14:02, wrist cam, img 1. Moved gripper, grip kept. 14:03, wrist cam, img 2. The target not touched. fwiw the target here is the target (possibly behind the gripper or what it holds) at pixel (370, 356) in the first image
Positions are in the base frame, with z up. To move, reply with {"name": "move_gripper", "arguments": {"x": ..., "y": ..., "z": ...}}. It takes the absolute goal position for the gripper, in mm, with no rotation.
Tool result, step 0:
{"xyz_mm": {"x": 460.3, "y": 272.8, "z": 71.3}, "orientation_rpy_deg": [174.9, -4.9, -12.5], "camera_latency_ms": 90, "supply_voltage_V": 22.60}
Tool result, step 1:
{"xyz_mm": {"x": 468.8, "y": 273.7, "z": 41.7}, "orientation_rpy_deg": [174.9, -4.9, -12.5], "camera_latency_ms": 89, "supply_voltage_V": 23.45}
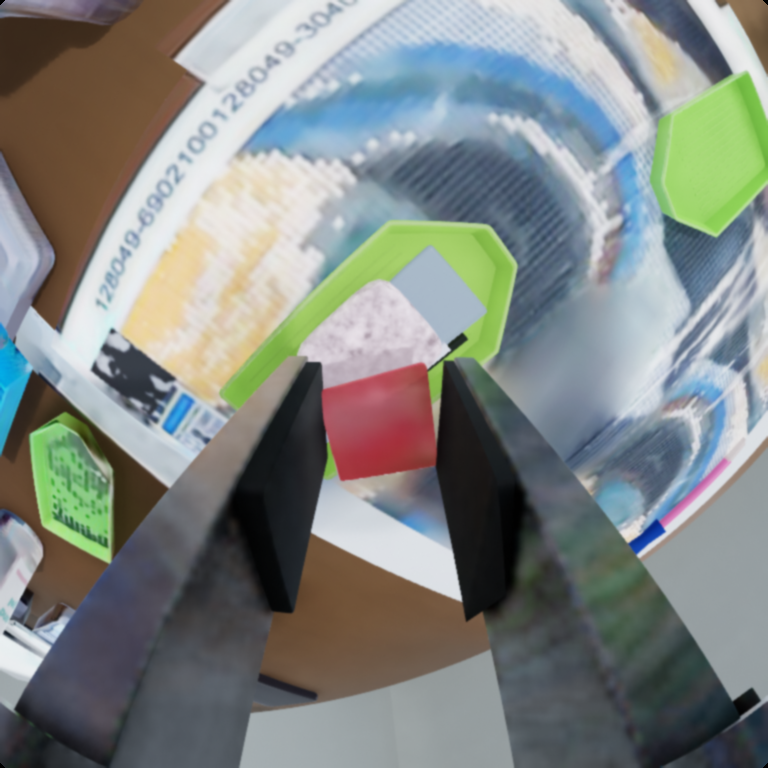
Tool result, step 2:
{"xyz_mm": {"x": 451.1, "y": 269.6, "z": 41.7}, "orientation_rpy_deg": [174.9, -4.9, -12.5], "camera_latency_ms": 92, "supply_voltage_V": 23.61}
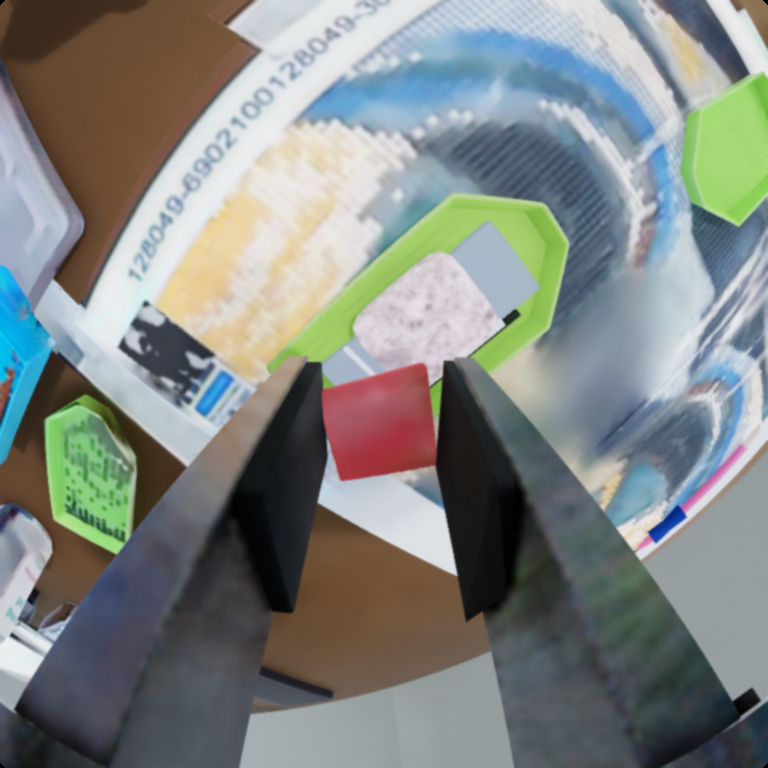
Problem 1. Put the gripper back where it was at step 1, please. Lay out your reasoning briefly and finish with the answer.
Now at {"x": 451.1, "y": 269.6, "z": 41.7}
Move by {"x": 17.7, "y": 4.1, "z": 0.0}
x: 451.1 + 17.7 = 468.8
y: 269.6 + 4.1 = 273.7
z: 41.7 + 0.0 = 41.7
Answer: {"name": "move_gripper", "arguments": {"x": 468.8, "y": 273.7, "z": 41.7}}
